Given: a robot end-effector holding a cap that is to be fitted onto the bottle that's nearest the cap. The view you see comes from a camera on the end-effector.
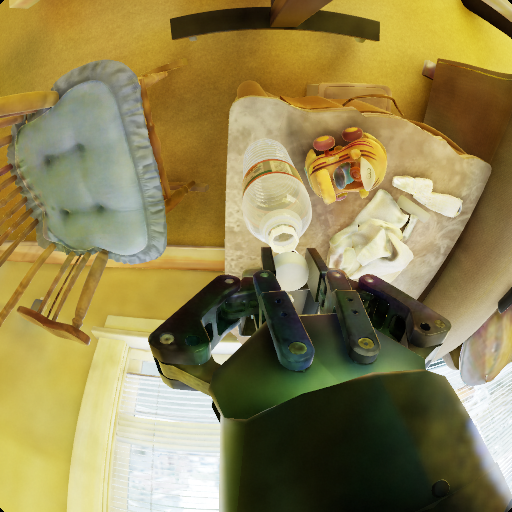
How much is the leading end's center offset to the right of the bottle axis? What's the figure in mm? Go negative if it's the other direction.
-1.1
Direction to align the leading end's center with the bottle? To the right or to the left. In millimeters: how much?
1.1 mm right
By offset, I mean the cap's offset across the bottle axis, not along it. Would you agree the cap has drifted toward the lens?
No
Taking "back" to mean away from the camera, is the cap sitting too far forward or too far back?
too far back
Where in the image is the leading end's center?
[287, 267]
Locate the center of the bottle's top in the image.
[284, 242]
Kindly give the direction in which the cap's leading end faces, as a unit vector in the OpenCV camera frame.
[-0.02, -0.57, 0.82]
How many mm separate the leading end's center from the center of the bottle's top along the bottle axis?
23.1 mm
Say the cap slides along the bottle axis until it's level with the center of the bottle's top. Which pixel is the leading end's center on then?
[283, 246]
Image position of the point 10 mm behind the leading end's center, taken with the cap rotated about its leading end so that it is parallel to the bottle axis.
[289, 278]
